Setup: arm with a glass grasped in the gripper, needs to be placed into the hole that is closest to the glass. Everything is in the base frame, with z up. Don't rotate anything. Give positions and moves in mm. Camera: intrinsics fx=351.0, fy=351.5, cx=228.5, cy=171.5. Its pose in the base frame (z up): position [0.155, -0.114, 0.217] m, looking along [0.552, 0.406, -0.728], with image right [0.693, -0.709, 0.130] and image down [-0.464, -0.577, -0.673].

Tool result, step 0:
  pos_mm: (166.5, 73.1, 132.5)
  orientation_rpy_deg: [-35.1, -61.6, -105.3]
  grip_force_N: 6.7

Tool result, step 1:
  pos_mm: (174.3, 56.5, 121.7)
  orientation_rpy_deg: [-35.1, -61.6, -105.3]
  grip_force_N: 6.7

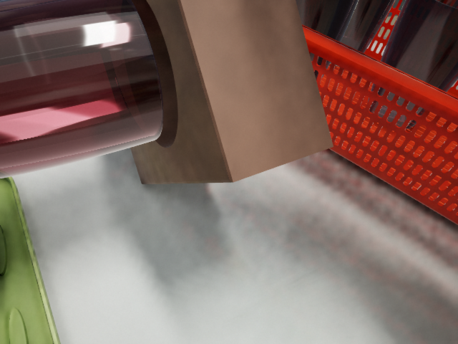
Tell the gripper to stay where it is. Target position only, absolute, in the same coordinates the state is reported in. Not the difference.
(174.3, 56.5, 121.7)
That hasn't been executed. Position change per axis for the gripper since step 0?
(7.8, -16.6, -10.8)
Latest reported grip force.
6.7 N
